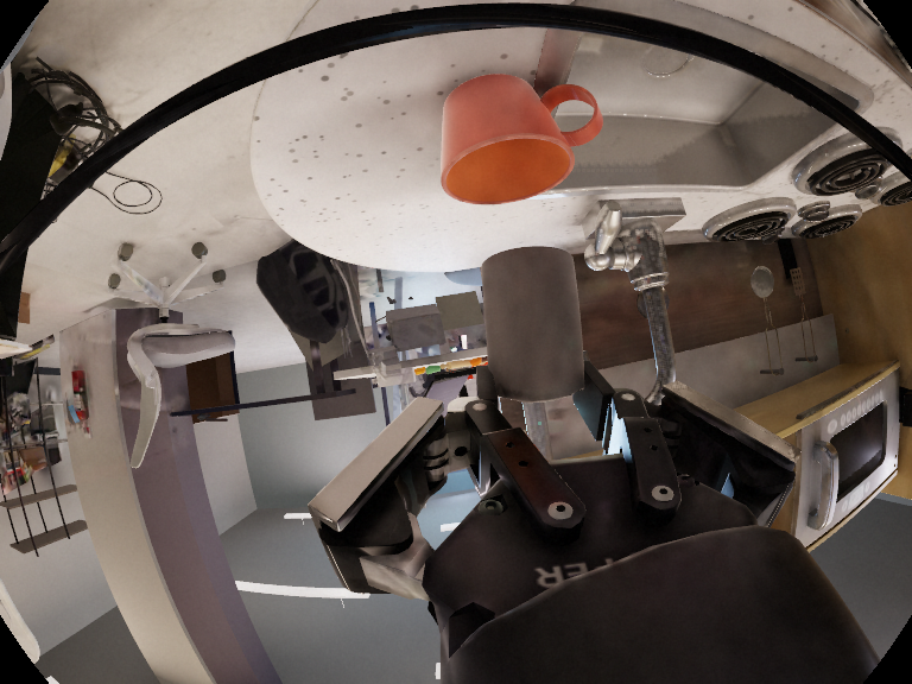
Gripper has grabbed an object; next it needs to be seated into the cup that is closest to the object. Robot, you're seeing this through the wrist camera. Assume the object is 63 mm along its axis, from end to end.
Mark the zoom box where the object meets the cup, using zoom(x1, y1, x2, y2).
zoom(230, 0, 670, 440)
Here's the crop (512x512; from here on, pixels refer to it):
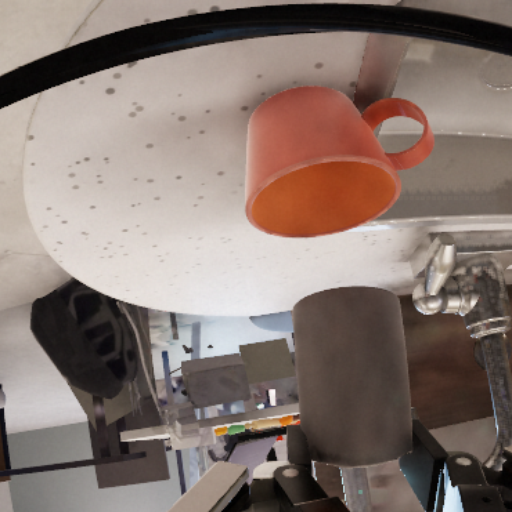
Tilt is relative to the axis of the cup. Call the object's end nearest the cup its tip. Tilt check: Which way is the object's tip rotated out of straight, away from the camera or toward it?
The tip is rotated 5° away from the camera.
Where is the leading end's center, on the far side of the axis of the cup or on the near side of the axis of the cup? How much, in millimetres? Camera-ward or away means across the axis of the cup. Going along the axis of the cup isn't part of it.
25 mm to the far side
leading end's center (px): [345, 305]
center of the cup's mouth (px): [324, 203]
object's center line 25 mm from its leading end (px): [352, 366]
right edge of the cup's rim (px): [396, 189]
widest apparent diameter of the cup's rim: 146 px
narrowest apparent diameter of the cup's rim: 70 px
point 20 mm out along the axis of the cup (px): [336, 251]
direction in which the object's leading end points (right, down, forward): [-0.05, -0.99, 0.14]
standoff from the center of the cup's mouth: 34 mm
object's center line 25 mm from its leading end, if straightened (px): [358, 366]
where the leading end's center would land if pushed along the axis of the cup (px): [328, 231]
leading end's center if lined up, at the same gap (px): [344, 287]
